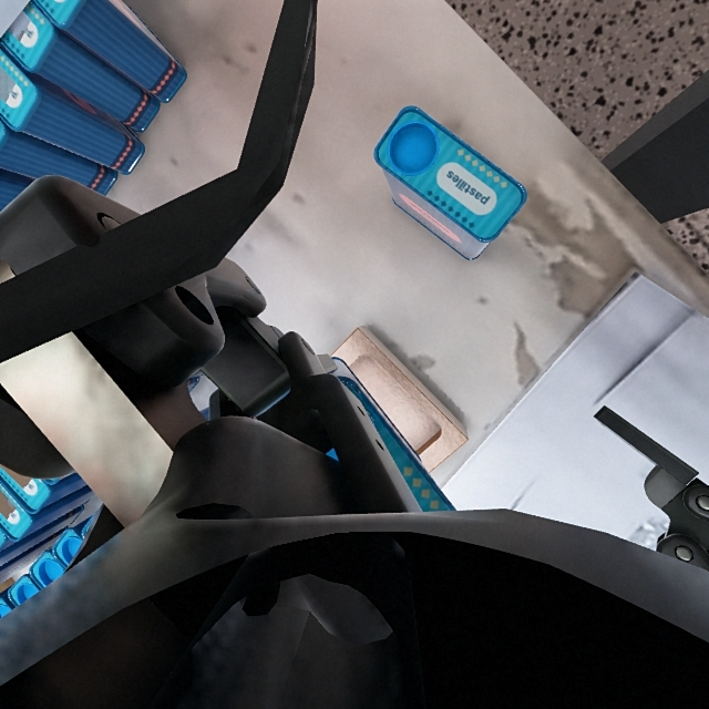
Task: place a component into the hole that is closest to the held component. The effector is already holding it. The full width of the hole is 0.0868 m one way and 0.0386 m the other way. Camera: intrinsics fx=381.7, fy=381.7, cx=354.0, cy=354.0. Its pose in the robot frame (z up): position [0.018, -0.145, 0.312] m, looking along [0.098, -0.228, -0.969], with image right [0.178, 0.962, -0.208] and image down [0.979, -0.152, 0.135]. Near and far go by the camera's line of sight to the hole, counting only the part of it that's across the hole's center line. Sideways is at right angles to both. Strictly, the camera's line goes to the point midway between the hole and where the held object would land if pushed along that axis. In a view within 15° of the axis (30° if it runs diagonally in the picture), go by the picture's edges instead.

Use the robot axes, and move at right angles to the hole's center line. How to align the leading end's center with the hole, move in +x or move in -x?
+x
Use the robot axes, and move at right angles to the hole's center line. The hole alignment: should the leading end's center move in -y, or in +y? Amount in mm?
+y, 4 mm
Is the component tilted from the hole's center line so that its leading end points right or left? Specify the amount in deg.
left, 12 degrees
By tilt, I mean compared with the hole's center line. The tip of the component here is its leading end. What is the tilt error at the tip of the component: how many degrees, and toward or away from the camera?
11° away from the camera
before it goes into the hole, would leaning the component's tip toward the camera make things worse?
no
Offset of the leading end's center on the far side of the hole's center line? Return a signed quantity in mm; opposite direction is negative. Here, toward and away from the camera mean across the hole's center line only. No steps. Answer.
-7
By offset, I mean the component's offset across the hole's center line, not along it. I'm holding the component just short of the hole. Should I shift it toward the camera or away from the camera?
I should shift it away from the camera.
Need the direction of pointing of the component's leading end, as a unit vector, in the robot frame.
[0.03, -0.29, -0.96]
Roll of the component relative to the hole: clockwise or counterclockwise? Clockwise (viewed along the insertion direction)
clockwise
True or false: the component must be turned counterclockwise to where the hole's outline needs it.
True
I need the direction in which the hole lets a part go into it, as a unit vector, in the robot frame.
[0.00, 0.00, -1.00]
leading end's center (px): (358, 428)
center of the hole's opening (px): (387, 407)
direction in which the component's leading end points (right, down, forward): [-0.07, -0.06, 1.00]
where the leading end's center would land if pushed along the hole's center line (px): (379, 392)
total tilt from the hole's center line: 17 degrees
